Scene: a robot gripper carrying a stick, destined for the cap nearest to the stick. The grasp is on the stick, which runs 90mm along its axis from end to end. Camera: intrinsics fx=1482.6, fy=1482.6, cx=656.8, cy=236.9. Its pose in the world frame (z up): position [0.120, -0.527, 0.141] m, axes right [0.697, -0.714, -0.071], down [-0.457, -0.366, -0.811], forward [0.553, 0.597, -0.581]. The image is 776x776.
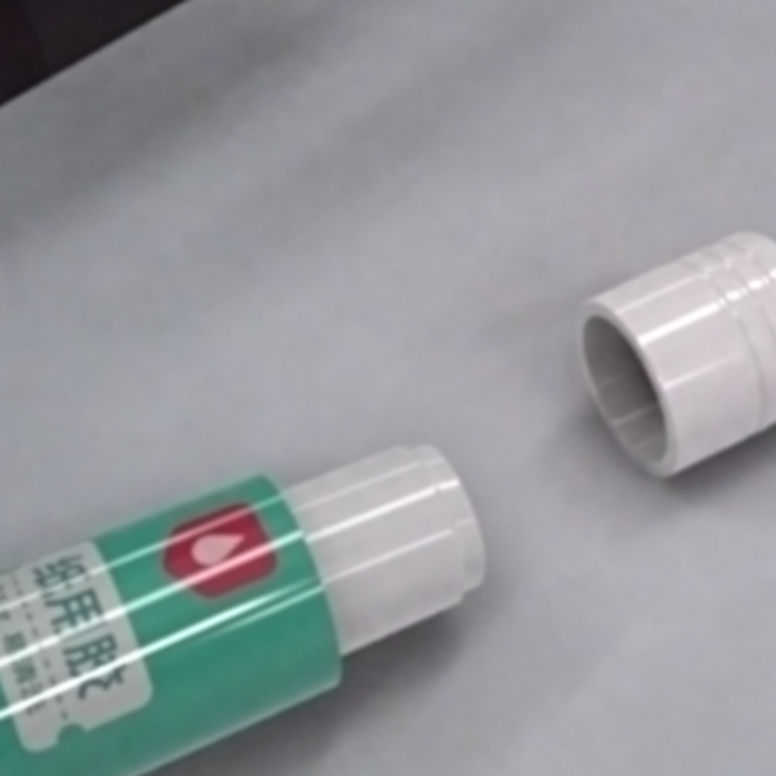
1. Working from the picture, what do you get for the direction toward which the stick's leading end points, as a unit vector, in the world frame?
[0.97, -0.21, -0.10]

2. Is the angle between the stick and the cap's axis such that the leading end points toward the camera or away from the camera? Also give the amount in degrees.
away, 5 degrees

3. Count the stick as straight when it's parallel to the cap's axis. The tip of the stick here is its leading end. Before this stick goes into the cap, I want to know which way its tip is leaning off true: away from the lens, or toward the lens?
Away from the lens

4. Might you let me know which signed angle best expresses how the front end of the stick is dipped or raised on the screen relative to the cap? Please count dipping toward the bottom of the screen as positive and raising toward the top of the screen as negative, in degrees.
+3°

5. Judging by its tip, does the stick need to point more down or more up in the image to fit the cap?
up

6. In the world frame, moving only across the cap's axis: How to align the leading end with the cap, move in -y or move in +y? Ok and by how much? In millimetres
+y, 8 mm

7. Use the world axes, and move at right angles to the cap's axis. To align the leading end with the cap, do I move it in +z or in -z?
-z

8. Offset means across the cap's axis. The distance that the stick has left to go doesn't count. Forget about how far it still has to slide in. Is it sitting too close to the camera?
Yes

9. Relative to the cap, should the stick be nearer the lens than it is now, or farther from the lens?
Farther

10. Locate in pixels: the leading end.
[450, 514]

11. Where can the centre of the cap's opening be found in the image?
[623, 389]

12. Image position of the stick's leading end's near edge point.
[472, 505]

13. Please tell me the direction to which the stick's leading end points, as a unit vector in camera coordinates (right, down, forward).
[0.83, -0.28, 0.47]

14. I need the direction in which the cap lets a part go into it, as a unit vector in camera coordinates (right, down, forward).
[0.84, -0.36, 0.40]

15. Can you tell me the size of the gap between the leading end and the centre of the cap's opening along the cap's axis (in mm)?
29 mm

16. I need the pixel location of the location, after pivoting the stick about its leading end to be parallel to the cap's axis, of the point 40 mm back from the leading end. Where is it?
[114, 678]

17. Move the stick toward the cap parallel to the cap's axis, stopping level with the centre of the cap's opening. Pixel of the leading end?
[658, 413]
